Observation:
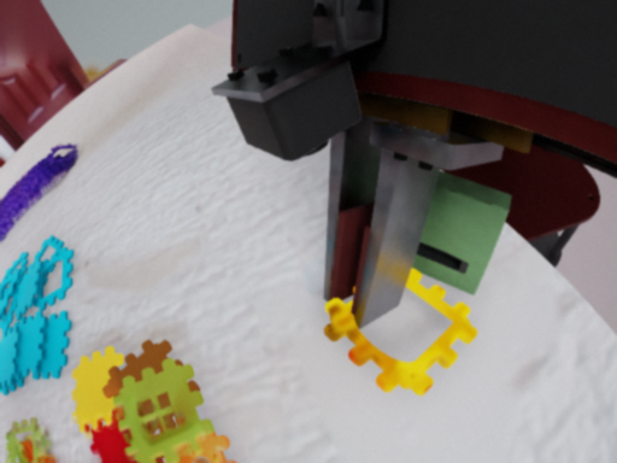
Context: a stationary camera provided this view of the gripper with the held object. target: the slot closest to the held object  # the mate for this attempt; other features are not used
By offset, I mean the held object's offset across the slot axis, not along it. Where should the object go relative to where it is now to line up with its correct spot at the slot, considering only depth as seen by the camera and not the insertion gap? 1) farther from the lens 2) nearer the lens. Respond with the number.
2

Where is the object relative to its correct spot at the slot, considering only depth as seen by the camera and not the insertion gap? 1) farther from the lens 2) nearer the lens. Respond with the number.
1

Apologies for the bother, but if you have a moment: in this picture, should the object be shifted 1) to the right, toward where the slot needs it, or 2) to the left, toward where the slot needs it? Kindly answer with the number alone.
2

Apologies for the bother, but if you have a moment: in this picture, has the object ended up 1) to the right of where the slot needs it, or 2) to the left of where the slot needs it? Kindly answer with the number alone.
1

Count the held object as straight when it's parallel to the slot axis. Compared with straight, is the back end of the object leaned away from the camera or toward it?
Away from the camera

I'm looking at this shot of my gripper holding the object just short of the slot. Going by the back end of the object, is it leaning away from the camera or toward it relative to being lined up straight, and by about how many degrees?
Away from the camera, 6°

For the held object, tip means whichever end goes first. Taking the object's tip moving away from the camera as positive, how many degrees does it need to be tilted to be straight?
6°

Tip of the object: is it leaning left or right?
Right.
